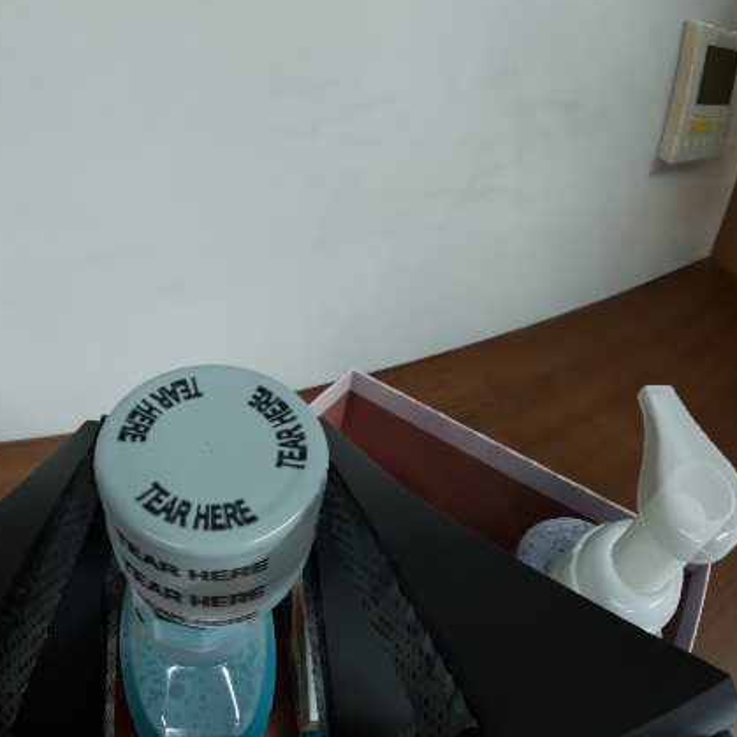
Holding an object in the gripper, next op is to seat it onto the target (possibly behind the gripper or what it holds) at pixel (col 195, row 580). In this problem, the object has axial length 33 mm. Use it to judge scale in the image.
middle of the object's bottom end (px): (212, 545)
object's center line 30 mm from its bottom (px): (211, 456)
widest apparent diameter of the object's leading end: 183 px
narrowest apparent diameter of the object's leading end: 157 px
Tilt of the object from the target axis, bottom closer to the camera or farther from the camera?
farther
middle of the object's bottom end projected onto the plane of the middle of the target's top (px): (211, 593)
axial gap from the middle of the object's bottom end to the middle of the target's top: 21 mm
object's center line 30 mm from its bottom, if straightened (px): (214, 438)
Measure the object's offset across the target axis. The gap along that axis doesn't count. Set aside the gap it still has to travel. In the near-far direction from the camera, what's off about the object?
It's too near the camera.
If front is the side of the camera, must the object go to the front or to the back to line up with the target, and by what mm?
To the back, 3 mm.
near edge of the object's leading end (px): (213, 629)
